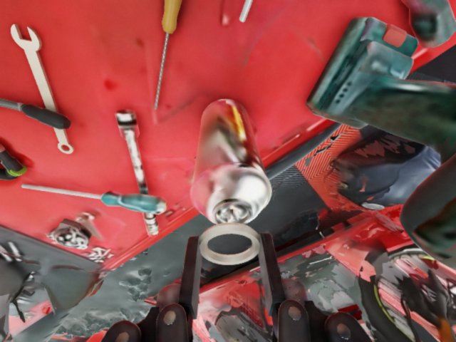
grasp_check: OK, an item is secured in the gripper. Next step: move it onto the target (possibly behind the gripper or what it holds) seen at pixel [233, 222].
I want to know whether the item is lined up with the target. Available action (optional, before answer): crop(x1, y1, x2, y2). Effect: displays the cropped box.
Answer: crop(170, 180, 270, 280)
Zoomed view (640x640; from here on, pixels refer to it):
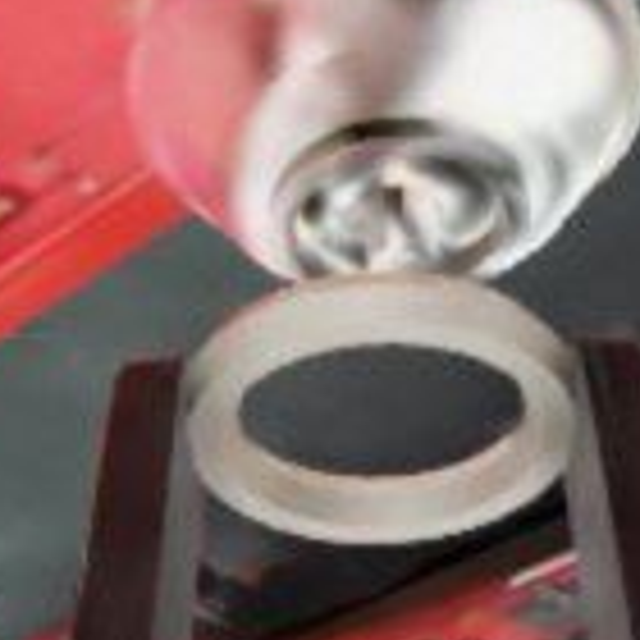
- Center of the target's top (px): (404, 268)
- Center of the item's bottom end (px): (381, 392)
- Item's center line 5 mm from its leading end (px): (382, 437)
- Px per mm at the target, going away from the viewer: 5.7
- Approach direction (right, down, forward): [-0.05, -0.62, 0.79]
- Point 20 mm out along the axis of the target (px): (418, 435)
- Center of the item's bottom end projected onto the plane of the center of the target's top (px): (373, 274)
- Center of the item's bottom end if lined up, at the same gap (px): (414, 386)
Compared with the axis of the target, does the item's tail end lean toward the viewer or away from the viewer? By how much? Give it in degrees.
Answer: 1° toward
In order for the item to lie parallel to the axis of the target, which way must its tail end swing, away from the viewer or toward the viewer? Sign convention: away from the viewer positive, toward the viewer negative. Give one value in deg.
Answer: 1
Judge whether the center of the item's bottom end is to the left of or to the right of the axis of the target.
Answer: Left
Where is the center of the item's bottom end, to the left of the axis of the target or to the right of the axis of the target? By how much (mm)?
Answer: 3 mm left
